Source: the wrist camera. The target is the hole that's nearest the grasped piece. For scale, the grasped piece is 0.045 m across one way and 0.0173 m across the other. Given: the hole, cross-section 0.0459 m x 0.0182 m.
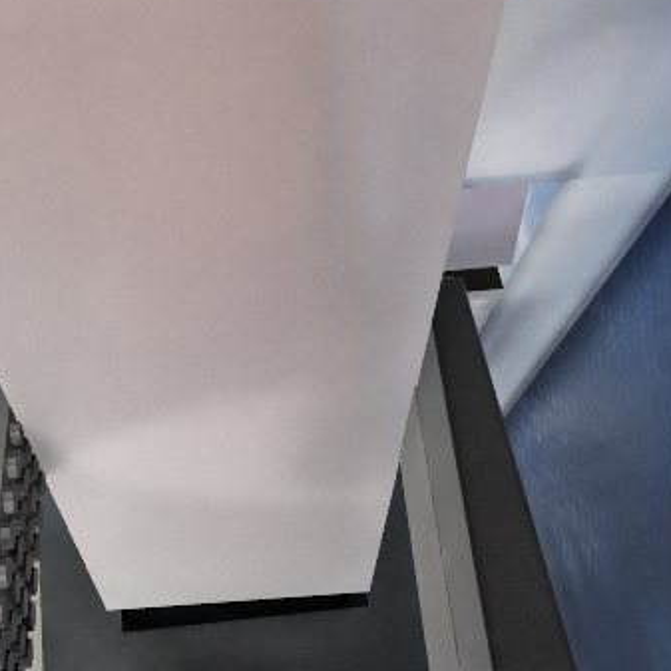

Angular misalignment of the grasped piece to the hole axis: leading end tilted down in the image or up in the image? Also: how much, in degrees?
down, 4°
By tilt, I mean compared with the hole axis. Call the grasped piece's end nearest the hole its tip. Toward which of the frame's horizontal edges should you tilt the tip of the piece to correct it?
Toward the top edge
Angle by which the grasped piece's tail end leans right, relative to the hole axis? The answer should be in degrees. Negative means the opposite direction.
-5
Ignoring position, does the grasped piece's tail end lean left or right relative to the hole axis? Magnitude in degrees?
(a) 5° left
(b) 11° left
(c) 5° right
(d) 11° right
a
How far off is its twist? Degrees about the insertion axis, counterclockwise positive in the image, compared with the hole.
-3
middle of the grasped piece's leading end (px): (233, 550)
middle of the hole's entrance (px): (239, 568)
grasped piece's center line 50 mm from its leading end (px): (221, 437)
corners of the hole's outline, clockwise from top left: (113, 531), (350, 507), (368, 606), (120, 632)
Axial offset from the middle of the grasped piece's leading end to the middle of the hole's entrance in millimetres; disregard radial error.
Hard to tell from nearly end-on: roughly 11 to 34 mm. A look from the side would settle it.
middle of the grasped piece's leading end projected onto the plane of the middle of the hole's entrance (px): (229, 569)
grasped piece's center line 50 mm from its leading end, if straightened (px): (253, 461)
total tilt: 6°
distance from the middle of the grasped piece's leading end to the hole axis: 1.8 mm
